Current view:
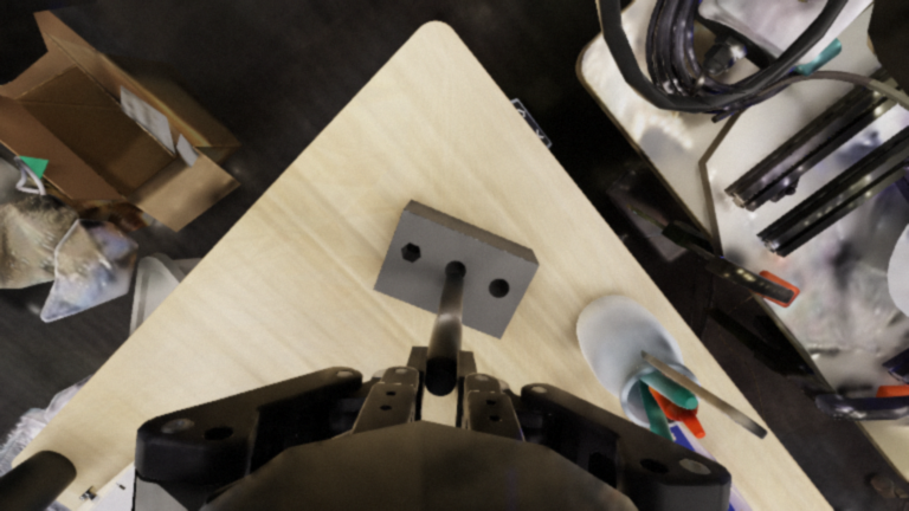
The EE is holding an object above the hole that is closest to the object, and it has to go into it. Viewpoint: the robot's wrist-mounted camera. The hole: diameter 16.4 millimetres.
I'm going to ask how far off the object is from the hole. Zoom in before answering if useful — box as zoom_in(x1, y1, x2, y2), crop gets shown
zoom_in(390, 200, 510, 320)
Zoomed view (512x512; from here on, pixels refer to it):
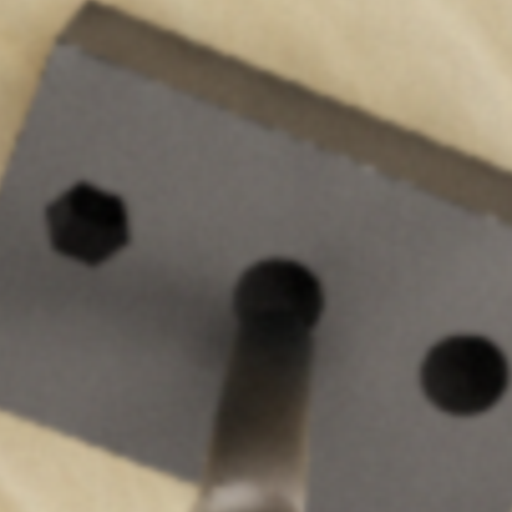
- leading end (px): (272, 347)
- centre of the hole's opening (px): (278, 300)
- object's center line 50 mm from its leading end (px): (257, 453)
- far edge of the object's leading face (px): (267, 386)
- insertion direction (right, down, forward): [0.05, -0.33, 0.94]
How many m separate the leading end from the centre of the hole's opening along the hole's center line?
Unclear from this far: about 0.0000 to 0.0190 m. A closer look would help.
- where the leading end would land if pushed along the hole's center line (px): (273, 336)
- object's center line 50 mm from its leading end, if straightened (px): (257, 476)
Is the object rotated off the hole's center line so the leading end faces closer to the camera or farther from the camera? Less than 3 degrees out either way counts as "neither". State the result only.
farther
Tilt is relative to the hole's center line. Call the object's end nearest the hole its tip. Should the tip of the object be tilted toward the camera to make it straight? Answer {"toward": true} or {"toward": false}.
{"toward": true}
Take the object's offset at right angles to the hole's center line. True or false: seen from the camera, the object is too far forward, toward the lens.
False
